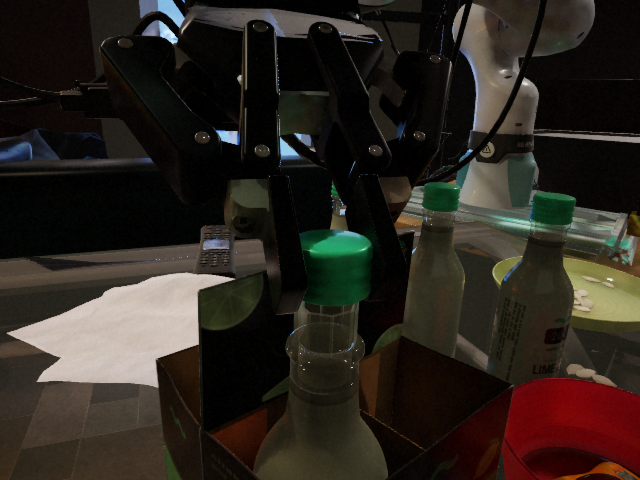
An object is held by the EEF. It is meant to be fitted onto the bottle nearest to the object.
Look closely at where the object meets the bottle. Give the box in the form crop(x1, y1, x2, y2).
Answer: crop(280, 220, 400, 340)
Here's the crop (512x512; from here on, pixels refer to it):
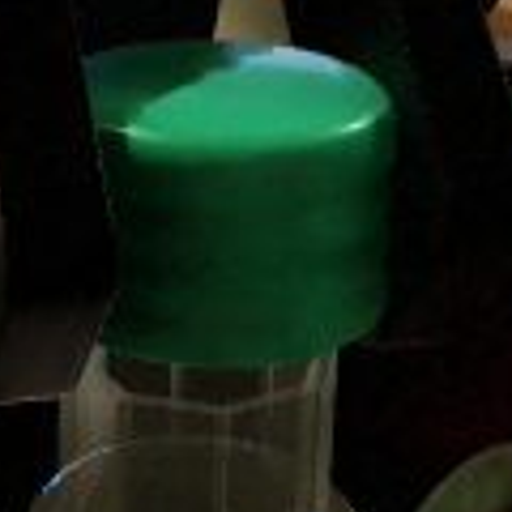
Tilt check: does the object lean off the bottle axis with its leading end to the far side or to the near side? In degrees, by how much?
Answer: near side, 0.5°
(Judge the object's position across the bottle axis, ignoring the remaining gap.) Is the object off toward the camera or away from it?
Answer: away
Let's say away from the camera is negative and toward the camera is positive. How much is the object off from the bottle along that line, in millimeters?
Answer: -4 mm
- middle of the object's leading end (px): (211, 298)
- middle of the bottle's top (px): (200, 349)
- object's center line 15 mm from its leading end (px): (219, 108)
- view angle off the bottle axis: 64.2°
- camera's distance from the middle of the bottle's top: 14.4 cm
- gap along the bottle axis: 2 mm
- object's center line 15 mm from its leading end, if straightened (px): (219, 108)
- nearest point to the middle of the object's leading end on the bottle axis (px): (201, 319)
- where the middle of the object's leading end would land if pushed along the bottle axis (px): (210, 327)
